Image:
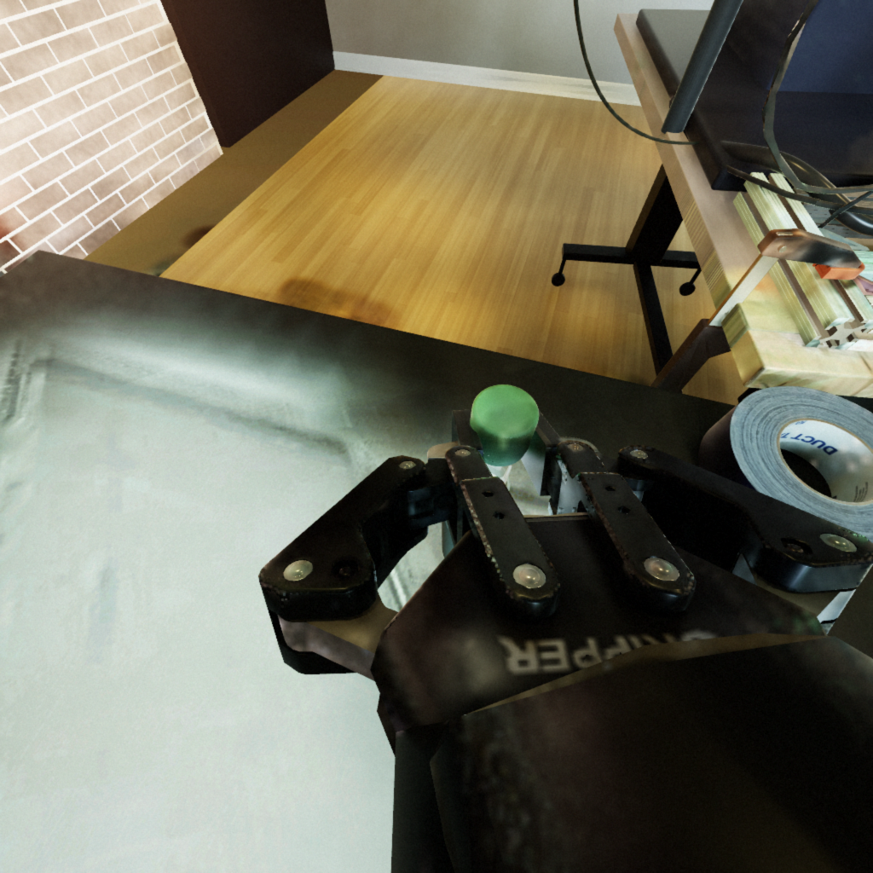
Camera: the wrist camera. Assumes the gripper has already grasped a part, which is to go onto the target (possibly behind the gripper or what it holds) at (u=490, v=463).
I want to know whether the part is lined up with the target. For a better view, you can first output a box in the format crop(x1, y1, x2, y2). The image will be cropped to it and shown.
crop(400, 390, 550, 540)
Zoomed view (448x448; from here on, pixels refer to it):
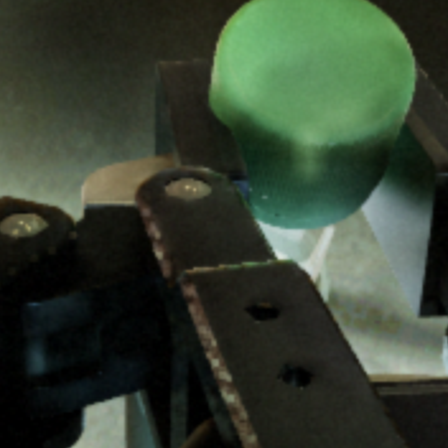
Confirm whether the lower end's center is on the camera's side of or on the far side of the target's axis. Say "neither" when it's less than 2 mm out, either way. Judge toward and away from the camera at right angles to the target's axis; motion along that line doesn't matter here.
Camera's side
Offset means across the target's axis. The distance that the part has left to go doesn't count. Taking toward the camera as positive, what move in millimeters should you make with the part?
-4.4 mm
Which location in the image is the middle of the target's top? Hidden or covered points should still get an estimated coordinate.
(271, 221)
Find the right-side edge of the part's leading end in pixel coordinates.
(379, 174)
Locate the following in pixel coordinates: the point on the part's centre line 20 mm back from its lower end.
(313, 71)
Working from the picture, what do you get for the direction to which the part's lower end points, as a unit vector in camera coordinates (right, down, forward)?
[0.00, 0.52, 0.85]
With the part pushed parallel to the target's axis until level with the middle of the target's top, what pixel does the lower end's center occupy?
(267, 245)
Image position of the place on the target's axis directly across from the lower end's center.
(295, 126)
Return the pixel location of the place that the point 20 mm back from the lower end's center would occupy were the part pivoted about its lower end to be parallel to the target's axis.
(312, 72)
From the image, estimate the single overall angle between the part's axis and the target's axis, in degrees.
0.8°
